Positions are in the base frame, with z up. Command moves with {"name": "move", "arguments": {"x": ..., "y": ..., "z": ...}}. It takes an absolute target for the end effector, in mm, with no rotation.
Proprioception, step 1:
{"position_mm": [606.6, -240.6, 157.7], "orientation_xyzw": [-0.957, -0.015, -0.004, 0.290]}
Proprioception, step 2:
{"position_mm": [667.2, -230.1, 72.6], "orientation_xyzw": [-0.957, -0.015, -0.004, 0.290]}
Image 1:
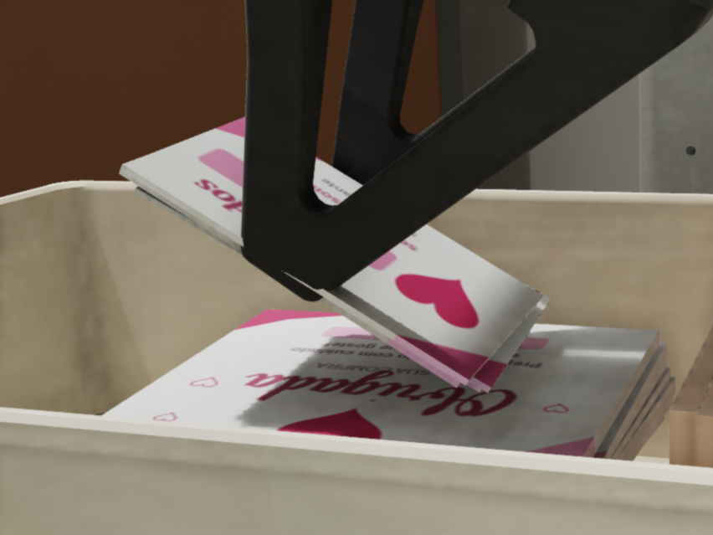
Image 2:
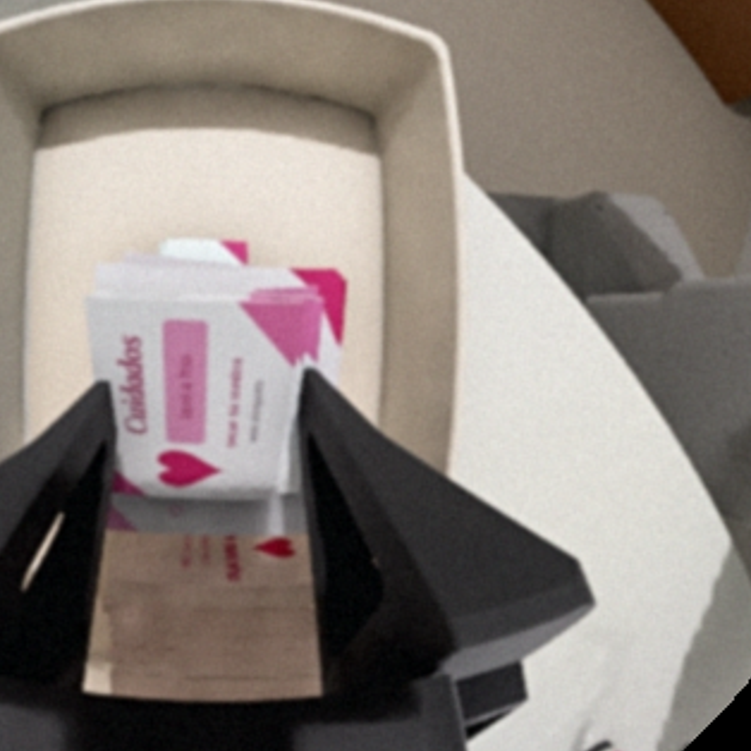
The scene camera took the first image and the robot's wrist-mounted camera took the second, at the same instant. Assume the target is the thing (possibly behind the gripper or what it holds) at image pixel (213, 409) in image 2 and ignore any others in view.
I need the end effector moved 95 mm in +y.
{"name": "move", "arguments": {"x": 667.2, "y": -135.1, "z": 72.6}}

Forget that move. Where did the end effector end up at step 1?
[606.6, -240.6, 157.7]
